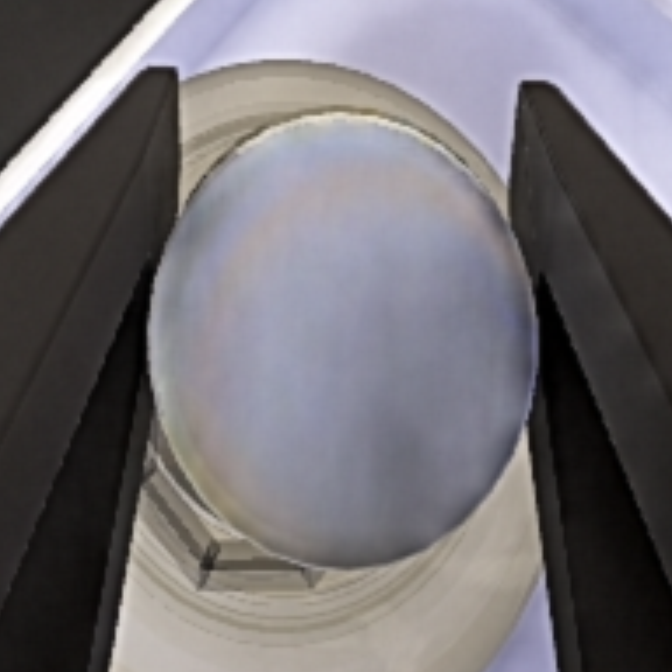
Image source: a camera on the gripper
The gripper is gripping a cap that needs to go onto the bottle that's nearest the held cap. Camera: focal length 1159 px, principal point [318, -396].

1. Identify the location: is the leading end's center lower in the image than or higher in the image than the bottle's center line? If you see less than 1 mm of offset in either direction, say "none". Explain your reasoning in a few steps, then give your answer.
Leading end at [340, 306], bottle at [257, 421]
Gap along the axis ≈ 8.3 mm
Pushed straight on, it lands at [338, 305]
Its miss has a component of 116.1 px up in the image
Scale that way ≈ 12.81 px/mm
Offset = 116.1 / 12.81 = 9.1 mm
Answer: higher
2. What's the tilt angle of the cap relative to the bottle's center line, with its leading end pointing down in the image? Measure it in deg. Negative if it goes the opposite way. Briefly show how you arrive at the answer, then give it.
Leading end at [340, 306]
10 mm back along its center line: [341, 317]
If it were straight, that would be at [343, 306]
The difference has a component of 10.3 px down in the image
At about 14.37 px/mm, that's 10.3 / 14.37 = 0.7 mm
Its rear end leans asin(0.7 / 10) = 4° that way, so its leading end points up in the image
Answer: -4
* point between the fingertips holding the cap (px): [345, 129]
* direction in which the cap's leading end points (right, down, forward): [0.01, 0.45, 0.89]
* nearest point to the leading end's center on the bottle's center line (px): [253, 430]
